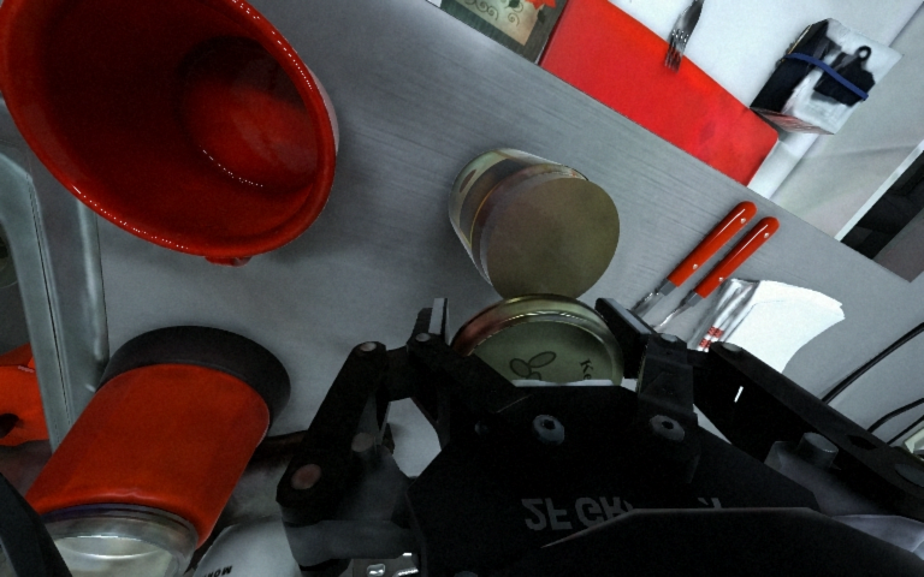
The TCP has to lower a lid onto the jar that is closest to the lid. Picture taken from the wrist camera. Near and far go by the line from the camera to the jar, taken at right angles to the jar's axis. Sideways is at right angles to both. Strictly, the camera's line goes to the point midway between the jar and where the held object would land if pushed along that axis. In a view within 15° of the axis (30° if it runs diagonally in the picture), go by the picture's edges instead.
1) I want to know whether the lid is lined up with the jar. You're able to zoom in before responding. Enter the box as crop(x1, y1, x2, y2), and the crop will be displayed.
crop(330, 70, 690, 430)
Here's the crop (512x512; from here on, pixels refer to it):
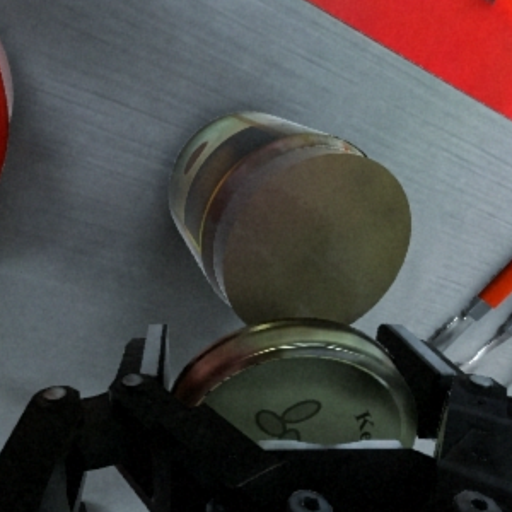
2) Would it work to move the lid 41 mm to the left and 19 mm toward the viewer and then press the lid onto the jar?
No. That move goes the wrong way. Swing the lid's tail end 8° to the right and 8° away from the viewer, pivoting on its leading end. Move the lid 41 mm to the right and 19 mm toward the viewer. Then push it straight on.
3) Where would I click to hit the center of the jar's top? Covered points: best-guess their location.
[319, 257]
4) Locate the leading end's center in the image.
[283, 420]
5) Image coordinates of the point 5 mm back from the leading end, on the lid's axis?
[287, 432]
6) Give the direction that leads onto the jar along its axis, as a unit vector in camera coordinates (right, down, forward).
[-0.22, -0.49, 0.84]
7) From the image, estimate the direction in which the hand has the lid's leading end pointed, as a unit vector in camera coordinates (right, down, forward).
[-0.02, -0.48, 0.87]
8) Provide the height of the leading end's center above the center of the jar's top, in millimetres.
31 mm
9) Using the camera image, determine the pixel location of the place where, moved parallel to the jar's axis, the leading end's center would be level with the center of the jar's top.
[250, 362]
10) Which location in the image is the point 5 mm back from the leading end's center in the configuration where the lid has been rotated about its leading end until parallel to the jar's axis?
[290, 432]
